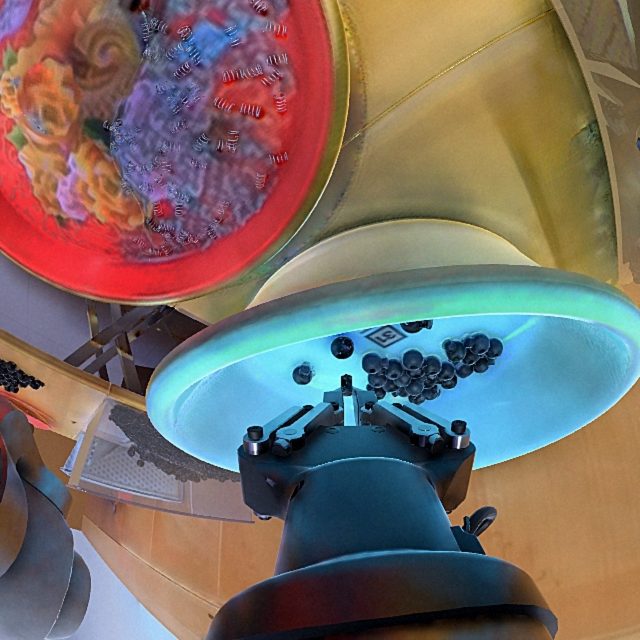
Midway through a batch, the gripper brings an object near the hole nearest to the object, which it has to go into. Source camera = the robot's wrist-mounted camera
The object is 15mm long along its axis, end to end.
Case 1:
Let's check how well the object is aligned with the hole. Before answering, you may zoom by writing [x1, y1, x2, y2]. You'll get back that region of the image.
[300, 320, 400, 420]
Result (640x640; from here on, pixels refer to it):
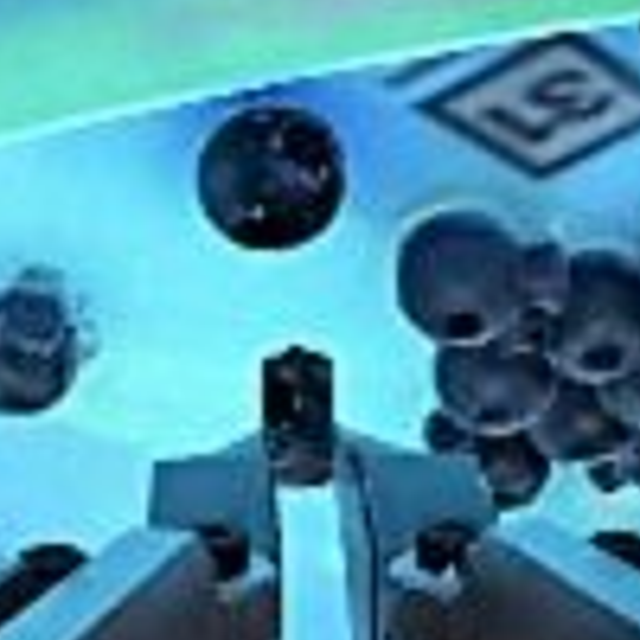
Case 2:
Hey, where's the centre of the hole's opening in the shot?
(273, 228)
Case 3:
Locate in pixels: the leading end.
(296, 349)
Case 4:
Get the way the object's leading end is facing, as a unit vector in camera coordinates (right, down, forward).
[0.01, -0.81, 0.59]
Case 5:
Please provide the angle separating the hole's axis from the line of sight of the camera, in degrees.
60
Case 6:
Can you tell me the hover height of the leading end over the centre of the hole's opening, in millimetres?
15
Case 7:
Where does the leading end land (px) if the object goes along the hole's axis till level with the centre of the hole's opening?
(291, 237)
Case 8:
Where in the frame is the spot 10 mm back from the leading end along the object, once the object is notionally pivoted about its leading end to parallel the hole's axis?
(299, 429)
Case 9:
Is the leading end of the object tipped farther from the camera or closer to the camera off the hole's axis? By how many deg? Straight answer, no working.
0 deg
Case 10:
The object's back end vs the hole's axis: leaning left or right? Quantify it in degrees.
0 deg
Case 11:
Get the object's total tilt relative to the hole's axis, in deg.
0
